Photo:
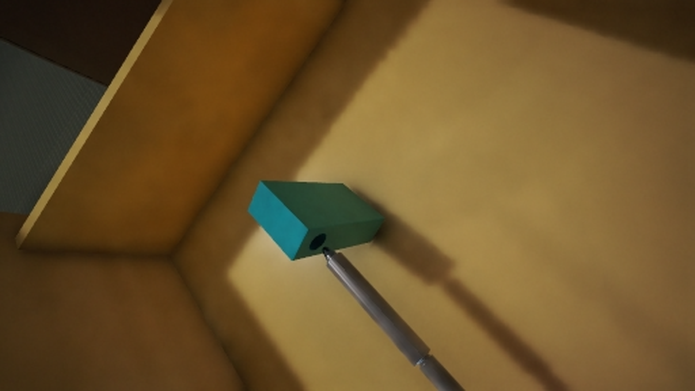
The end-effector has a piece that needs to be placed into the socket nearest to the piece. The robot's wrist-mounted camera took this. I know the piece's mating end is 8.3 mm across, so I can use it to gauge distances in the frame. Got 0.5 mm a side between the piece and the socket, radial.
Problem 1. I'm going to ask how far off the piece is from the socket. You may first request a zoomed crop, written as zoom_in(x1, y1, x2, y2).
zoom_in(260, 200, 400, 340)
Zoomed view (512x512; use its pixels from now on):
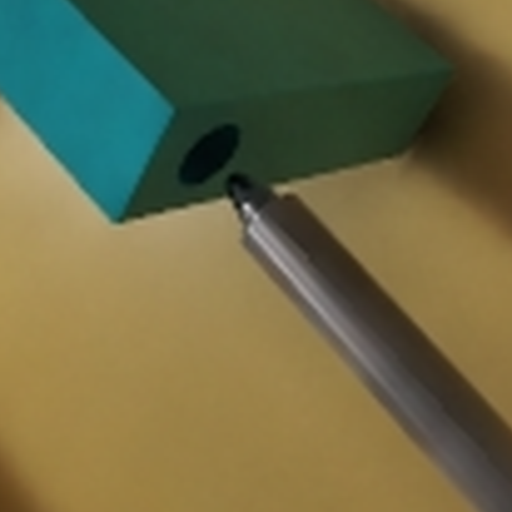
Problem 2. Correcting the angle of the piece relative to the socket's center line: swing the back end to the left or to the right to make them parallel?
right
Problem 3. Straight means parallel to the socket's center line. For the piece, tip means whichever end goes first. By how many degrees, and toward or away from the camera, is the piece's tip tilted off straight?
3 degrees, toward the camera.
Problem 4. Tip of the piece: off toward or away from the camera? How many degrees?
Toward, 3°
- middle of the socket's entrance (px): (209, 155)
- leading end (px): (229, 175)
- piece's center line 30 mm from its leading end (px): (409, 374)
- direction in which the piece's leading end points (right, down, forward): [-0.65, -0.61, 0.44]
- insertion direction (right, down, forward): [-0.67, -0.56, 0.49]
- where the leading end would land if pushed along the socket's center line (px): (211, 156)
